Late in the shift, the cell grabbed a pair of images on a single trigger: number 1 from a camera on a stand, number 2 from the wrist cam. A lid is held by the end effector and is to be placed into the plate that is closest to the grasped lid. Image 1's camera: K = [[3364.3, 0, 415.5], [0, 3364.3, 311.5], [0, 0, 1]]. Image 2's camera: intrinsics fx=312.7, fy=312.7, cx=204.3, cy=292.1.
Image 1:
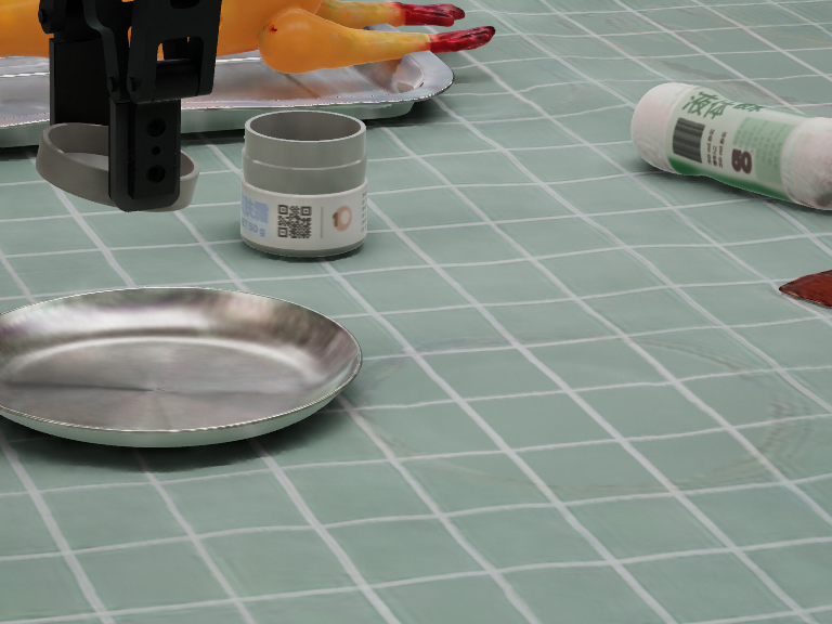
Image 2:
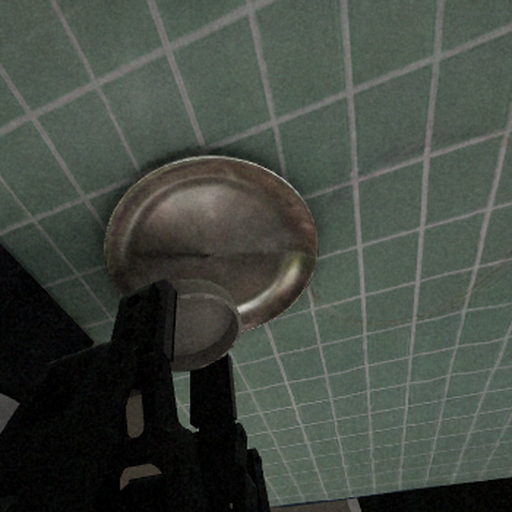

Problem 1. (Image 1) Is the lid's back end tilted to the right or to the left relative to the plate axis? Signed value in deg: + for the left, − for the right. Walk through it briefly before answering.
Leading end at (113, 183)
10 mm back along its center line: (120, 155)
If it were straight, that would be at (113, 154)
The difference has a component of 6.7 px to the right
At about 3.05 px/mm, that's 6.7 / 3.05 = 2.2 mm
Its back end leans asin(2.2 / 10) = 13° that way, so its leading end points to the left
=> -13
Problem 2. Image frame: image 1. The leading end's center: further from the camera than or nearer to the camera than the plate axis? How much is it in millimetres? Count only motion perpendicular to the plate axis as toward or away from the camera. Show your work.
Image 1: leading end at (113, 183), plate at (152, 358)
Image 2: leading end at (185, 320), plate at (209, 266)
Let g be the gap along the axis, d the offset away from image 1's camera, and s the offset to the right in image 1
s ≈ -12.9 mm
In image 1 it looks 57.6 mm out along the axis: 0.94 g + 0.33 d = 57.6
In image 2 it looks 26.8 mm out along the axis: 0.58 g - 0.81 d - 0.07 s = 26.8
Solving: g = 57.9 mm, d = 9.5 mm
=> further, 9.5 mm
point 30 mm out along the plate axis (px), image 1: (152, 272)
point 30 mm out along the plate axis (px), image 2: (211, 296)
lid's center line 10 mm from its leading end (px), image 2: (188, 334)
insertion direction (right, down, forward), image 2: [-0.01, -0.64, 0.76]
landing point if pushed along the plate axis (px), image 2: (188, 257)
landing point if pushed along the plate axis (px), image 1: (113, 349)
